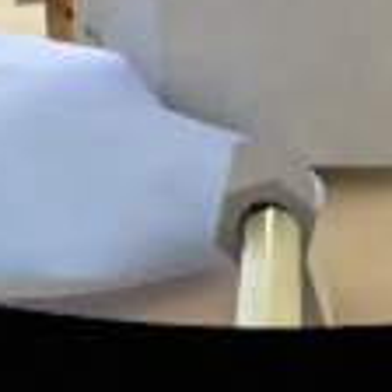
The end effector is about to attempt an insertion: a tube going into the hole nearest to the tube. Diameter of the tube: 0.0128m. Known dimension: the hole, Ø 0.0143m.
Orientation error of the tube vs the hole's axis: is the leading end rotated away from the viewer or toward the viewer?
Toward

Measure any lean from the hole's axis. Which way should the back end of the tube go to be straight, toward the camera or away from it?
Toward the camera, by 9°.

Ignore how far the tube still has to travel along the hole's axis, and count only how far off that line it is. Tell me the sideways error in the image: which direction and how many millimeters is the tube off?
Right, 2 mm

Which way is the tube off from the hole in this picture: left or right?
right
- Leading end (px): (272, 233)
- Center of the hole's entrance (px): (265, 229)
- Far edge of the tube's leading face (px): (271, 256)
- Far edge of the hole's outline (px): (264, 257)
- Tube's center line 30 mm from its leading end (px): (269, 301)
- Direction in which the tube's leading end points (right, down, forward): [0.03, -0.55, 0.83]

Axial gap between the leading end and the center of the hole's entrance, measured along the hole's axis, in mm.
Can't tell exactly from this far: roughly 0 to 15 mm. A closer look would settle it.
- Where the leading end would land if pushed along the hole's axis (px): (272, 230)
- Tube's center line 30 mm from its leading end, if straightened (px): (271, 280)
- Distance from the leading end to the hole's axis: 2 mm
